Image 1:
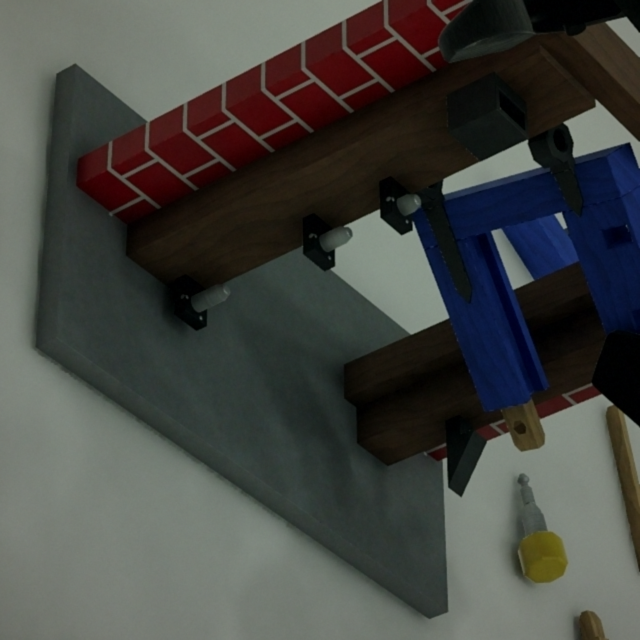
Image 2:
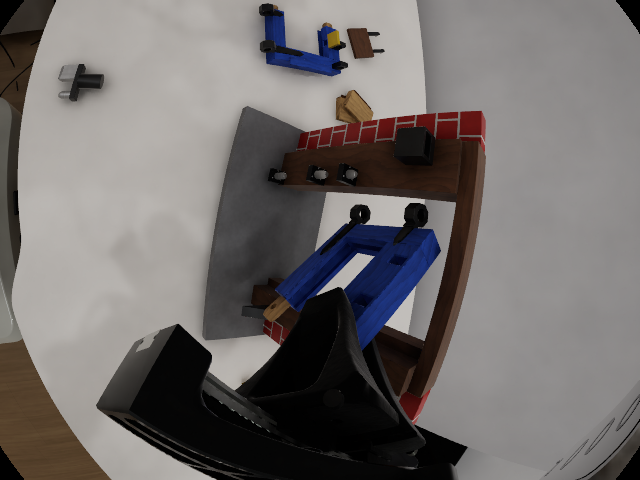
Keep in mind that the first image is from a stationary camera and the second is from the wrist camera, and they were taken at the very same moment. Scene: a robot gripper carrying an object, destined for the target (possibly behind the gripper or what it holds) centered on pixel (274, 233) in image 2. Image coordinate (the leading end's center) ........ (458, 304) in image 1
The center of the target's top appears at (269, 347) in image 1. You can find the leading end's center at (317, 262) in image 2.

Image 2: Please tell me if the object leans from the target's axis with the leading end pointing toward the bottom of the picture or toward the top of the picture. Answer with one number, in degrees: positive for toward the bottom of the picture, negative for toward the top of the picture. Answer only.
1
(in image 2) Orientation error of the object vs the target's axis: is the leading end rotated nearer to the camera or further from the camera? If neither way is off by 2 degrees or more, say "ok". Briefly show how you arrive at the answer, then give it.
Leading end at (317, 262)
50 mm back along its center line: (360, 276)
If it were straight, that would be at (372, 280)
The difference has a component of 11.0 px nearer to the camera
At about 0.92 px/mm, that's 11.0 / 0.92 = 12.0 mm
Its tail end leans asin(12.0 / 50) = 14° that way, so its leading end points further from the camera
So: further
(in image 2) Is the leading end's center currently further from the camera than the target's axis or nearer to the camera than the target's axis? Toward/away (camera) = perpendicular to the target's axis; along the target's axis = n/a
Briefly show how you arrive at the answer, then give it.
Image 2: leading end at (317, 262), target at (274, 233)
Image 1: leading end at (458, 304), target at (269, 347)
Let g be the gap along the axis, d the offset away from image 2's camera, and s the offset downward in image 2
s ≈ 12.7 mm
In image 2 it looks 36.2 mm out along the axis: 0.56 g + 0.83 d - 0.04 s = 36.2
In image 1 it looks 65.1 mm out along the axis: 0.86 g + 0.39 d + 0.32 s = 65.1
Solving: g = 73.4 mm, d = -5.3 mm
So: nearer
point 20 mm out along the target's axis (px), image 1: (314, 327)
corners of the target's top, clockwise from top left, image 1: (74, 61), (439, 356), (449, 613), (55, 337)
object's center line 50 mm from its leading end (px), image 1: (577, 275)
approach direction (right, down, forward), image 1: [-0.80, 0.36, 0.48]
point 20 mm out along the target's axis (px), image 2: (286, 236)
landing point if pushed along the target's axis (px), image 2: (265, 244)
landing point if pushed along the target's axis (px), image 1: (289, 379)
